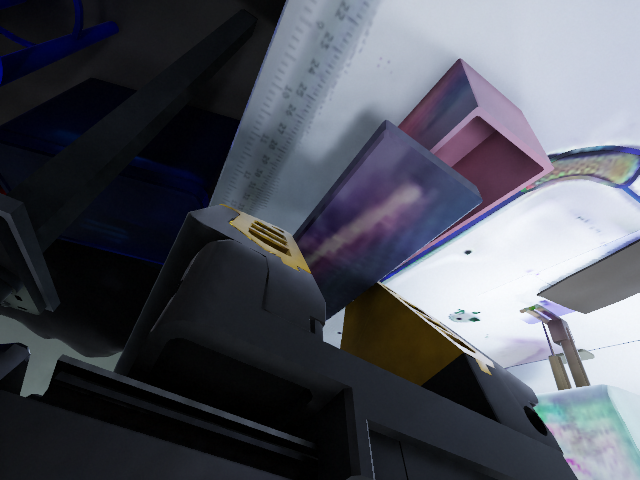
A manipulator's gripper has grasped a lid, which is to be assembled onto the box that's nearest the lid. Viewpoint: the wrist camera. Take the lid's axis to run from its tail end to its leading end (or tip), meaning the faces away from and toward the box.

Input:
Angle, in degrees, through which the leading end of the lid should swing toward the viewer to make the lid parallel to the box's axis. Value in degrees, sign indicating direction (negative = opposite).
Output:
8.0
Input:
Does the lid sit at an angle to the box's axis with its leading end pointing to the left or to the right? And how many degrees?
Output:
0.9° left
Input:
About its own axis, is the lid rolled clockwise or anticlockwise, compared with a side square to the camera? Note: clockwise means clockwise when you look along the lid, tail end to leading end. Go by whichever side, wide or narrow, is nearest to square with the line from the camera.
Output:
clockwise
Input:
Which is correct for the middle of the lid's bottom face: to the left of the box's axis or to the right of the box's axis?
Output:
left
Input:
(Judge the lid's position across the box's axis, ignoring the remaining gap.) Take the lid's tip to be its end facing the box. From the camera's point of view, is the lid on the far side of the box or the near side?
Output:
The far side
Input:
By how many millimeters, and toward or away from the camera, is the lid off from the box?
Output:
4 mm away from the camera.
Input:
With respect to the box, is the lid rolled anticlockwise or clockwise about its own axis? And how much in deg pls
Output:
0.2° clockwise
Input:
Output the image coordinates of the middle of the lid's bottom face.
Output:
[340, 248]
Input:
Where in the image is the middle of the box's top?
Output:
[402, 227]
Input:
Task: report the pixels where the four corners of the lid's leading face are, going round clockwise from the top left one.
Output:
[385, 118], [478, 187], [315, 319], [251, 287]
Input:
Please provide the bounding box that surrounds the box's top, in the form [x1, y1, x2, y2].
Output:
[307, 103, 557, 289]
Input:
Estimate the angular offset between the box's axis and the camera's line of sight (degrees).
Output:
46.5
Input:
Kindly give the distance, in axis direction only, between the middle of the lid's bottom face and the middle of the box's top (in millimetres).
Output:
10
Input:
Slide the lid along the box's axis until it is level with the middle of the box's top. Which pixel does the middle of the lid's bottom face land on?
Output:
[342, 230]
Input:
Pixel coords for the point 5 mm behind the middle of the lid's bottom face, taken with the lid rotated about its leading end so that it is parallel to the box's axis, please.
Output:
[338, 258]
